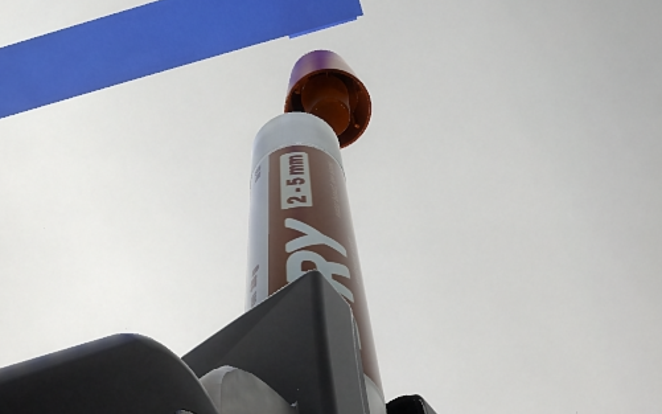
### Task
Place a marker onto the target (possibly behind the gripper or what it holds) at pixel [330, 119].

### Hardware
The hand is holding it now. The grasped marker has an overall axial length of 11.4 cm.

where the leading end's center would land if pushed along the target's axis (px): (292, 129)
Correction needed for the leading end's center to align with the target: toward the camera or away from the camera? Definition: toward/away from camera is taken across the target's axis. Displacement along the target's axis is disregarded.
toward
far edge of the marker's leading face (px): (303, 192)
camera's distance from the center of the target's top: 19.2 cm
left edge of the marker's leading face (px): (252, 160)
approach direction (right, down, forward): [-0.01, -0.42, 0.91]
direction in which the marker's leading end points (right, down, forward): [0.01, -0.44, 0.90]
